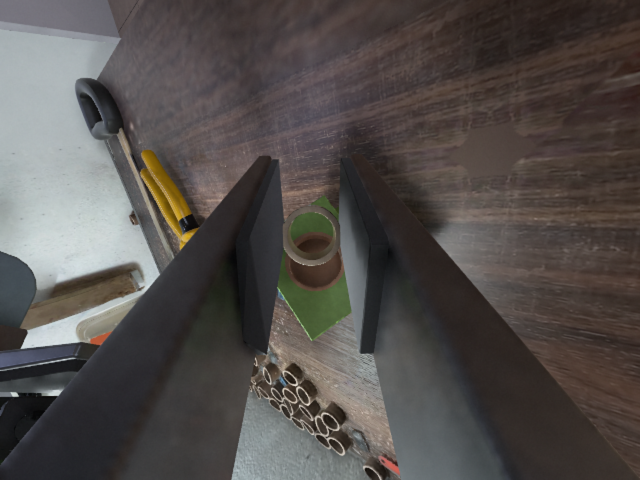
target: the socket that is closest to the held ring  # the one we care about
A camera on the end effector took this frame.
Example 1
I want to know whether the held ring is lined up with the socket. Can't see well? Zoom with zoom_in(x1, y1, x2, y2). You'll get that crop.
zoom_in(260, 140, 410, 290)
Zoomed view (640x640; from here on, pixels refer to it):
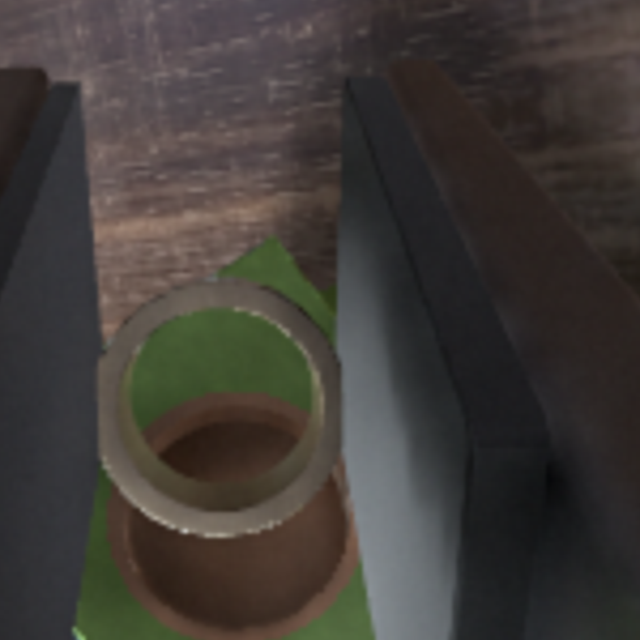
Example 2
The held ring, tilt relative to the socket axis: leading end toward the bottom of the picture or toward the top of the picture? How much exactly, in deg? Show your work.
Leading end at (221, 393)
10 mm back along its center line: (220, 409)
If it were straight, that would be at (217, 357)
The difference has a component of 48.5 px toward the bottom of the picture
At about 11.92 px/mm, that's 48.5 / 11.92 = 4.1 mm
Its tail end leans asin(4.1 / 10) = 24° that way, so its leading end points toward the top of the picture
Final answer: Up, 24°
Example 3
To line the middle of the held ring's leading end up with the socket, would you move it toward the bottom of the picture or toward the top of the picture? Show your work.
Leading end at (221, 393), socket at (236, 514)
Gap along the axis ≈ 32.0 mm
Pushed straight in, it lands at (232, 473)
Its miss has a component of 40.8 px toward the top of the picture
Scale that way ≈ 8.59 px/mm
Offset = 40.8 / 8.59 = 4.7 mm
Final answer: Down
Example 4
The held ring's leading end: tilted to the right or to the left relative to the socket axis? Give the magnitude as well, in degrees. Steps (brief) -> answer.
Leading end at (221, 393)
10 mm back along its center line: (220, 409)
If it were straight, that would be at (217, 357)
The difference has a component of 2.9 px to the right
At about 12.47 px/mm, that's 2.9 / 12.47 = 0.2 mm
Its tail end leans asin(0.2 / 10) = 1° that way, so its leading end points to the left
Final answer: Left, 1°
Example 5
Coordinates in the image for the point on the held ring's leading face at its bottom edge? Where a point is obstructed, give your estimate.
(221, 507)
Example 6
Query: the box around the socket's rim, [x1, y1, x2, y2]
[122, 405, 349, 629]
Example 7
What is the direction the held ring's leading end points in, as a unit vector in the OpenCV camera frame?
[-0.02, -0.15, 0.99]
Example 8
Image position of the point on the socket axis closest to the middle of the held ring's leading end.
(227, 445)
